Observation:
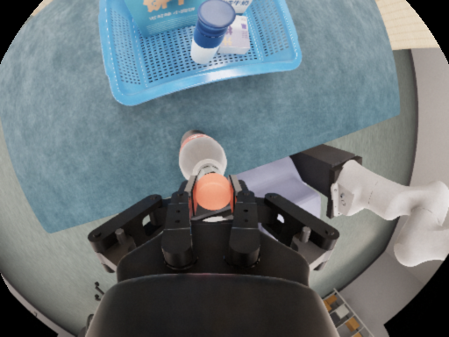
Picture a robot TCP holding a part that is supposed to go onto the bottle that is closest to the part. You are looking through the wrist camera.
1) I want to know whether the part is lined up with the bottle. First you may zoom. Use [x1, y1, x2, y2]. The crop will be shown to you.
[170, 130, 270, 230]
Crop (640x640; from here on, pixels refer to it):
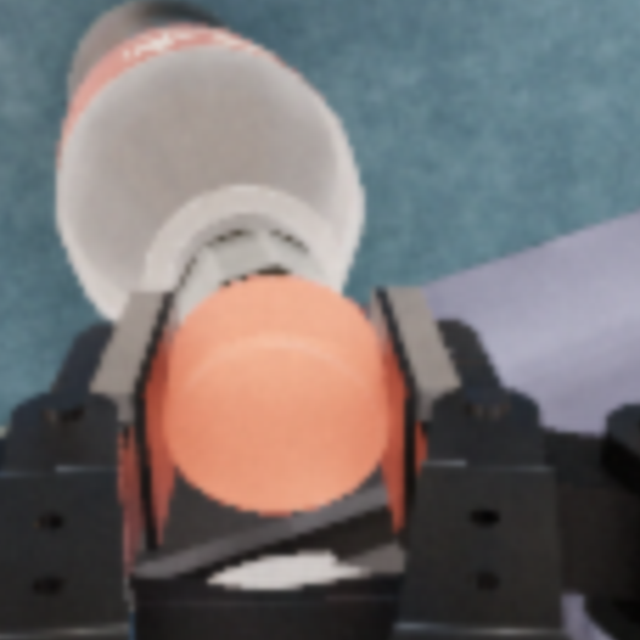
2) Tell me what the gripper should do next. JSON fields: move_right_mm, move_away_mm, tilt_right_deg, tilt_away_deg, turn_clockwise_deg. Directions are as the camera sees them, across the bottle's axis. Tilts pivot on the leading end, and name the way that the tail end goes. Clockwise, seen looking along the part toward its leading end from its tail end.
{"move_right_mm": 0.2, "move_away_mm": -1.8, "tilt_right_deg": 12, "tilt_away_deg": -8, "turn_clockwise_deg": 0}
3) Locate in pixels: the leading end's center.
[275, 360]
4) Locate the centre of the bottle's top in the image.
[266, 334]
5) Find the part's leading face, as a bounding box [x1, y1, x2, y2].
[171, 271, 378, 439]
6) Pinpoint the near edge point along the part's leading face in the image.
[237, 276]
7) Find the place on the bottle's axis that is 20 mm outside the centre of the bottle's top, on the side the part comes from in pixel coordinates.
[291, 394]
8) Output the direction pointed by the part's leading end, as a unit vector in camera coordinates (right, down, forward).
[-0.07, -0.50, 0.86]
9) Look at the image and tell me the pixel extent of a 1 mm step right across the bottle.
6.9
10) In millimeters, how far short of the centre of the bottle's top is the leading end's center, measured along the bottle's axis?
5 mm
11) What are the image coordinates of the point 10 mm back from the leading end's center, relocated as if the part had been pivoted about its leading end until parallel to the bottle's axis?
[288, 390]
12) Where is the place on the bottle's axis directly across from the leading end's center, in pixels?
[272, 348]
